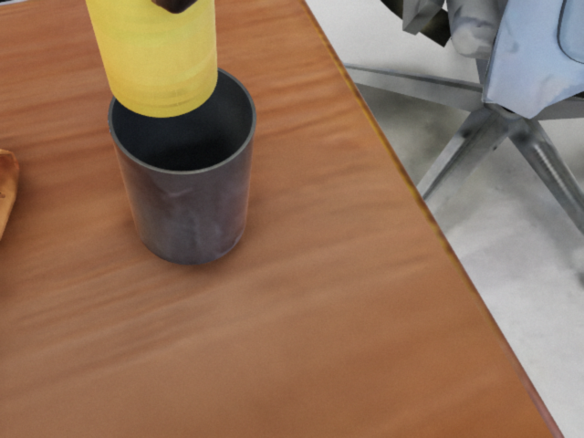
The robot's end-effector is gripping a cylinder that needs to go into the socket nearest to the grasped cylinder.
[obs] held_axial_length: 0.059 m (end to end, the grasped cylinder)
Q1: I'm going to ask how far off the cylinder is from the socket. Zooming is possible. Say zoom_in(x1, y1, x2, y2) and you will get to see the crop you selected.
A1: zoom_in(40, 0, 360, 320)
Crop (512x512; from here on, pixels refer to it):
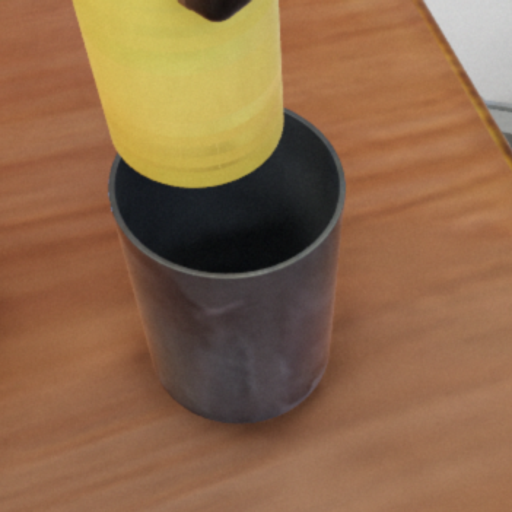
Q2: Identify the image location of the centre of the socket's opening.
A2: (229,181)
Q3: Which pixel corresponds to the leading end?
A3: (197,121)
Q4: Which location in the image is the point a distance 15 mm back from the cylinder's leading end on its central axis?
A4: (187,55)
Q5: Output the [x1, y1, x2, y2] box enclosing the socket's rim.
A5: [115, 100, 339, 273]
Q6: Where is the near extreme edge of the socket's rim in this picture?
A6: (238,273)
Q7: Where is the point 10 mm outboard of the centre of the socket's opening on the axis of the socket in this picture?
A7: (226,145)
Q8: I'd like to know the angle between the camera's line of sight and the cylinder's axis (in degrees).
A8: 43
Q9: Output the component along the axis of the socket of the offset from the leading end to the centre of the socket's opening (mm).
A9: 15.4
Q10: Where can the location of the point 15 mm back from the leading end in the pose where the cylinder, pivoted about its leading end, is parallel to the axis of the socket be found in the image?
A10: (190,54)
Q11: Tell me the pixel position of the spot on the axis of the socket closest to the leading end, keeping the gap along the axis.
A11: (224,123)
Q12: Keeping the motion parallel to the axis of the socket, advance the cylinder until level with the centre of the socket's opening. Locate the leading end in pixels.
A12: (204,179)
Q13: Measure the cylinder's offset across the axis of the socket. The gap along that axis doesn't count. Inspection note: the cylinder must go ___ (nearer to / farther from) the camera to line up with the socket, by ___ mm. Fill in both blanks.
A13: Nearer to, 1.0 mm
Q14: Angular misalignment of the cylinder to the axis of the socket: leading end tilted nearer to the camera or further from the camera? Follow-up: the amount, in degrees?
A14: 1 degree further
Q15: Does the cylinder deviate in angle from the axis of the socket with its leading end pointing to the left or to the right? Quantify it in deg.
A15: 2 degrees right
